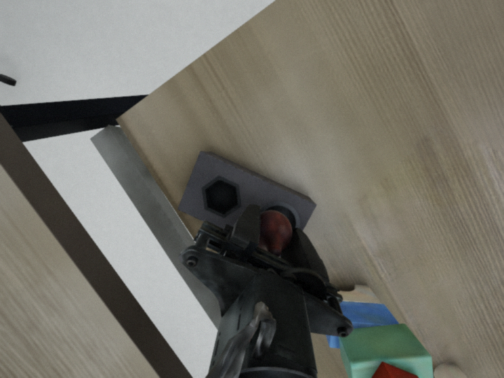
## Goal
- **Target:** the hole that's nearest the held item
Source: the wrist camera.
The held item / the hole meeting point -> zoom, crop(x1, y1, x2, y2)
crop(230, 170, 340, 280)
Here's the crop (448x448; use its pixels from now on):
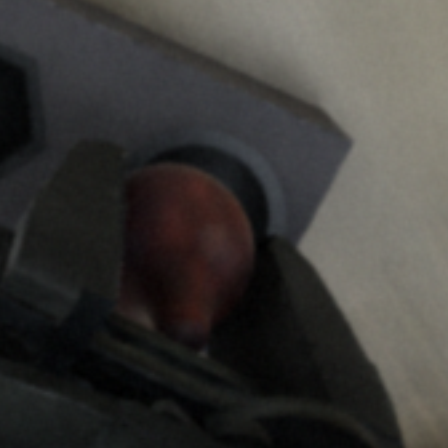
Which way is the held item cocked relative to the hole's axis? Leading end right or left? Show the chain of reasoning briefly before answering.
Leading end at (166, 225)
30 mm back along its center line: (178, 308)
If it were straight, that would be at (167, 286)
The difference has a component of 9.2 px right
At about 5.88 px/mm, that's 9.2 / 5.88 = 1.6 mm
Its rear end leans asin(1.6 / 30) = 3° that way, so its leading end points left
So: Left
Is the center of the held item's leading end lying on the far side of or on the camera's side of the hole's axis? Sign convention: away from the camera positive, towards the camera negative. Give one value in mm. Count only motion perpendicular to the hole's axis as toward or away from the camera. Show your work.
Leading end at (166, 225), hole at (194, 216)
Gap along the axis ≈ 23.6 mm
Pushed straight in, it lands at (165, 191)
Its miss has a component of 26.7 px towards the camera
Scale that way ≈ 4.09 px/mm
Offset = 26.7 / 4.09 = 6.5 mm
So: -6.5
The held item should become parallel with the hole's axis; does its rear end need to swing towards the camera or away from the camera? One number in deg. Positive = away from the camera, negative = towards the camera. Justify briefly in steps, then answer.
If it were straight, the held item would be seen about 20° from end-on
It's seen about 28° from end-on
Its rear end leans 28 - 20 = 8° away from the camera, so its leading end points towards the camera
So: -8
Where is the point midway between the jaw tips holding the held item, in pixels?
(171, 228)
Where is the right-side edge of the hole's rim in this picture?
(269, 211)
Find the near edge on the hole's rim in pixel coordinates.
(189, 144)
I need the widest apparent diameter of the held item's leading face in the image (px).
141 px
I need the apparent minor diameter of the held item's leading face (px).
126 px
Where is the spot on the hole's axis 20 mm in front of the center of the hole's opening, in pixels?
(198, 247)
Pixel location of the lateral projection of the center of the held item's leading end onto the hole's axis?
(199, 254)
